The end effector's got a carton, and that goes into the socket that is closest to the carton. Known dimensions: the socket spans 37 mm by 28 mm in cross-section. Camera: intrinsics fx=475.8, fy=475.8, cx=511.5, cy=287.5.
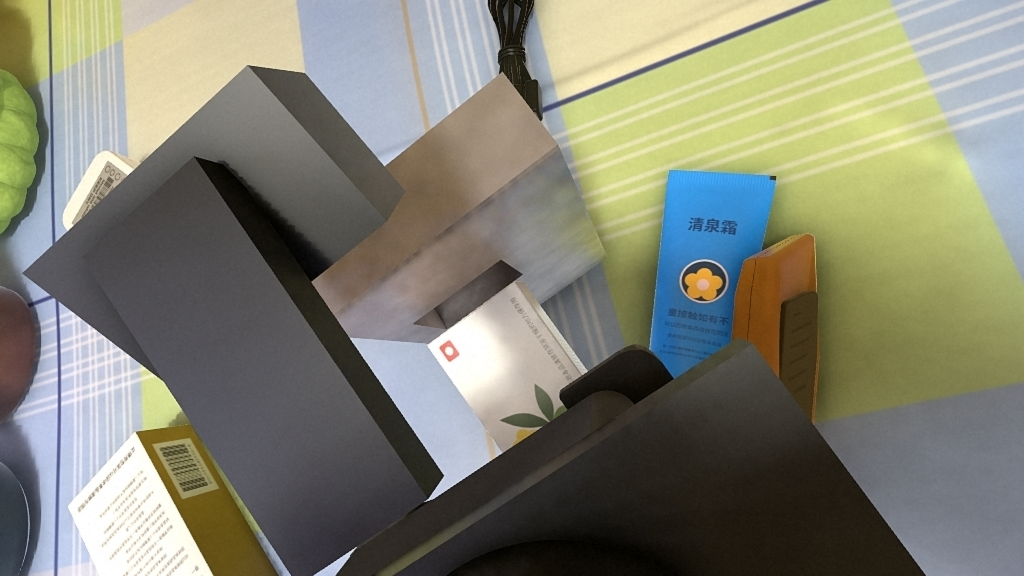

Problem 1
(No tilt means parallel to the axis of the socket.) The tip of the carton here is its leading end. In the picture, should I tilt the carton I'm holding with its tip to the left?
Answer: No

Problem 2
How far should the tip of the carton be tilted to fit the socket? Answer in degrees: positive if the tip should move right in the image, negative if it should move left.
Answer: +4°

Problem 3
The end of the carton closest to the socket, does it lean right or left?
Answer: It leans left.

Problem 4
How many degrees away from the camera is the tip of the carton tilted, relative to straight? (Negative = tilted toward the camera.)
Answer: -13°
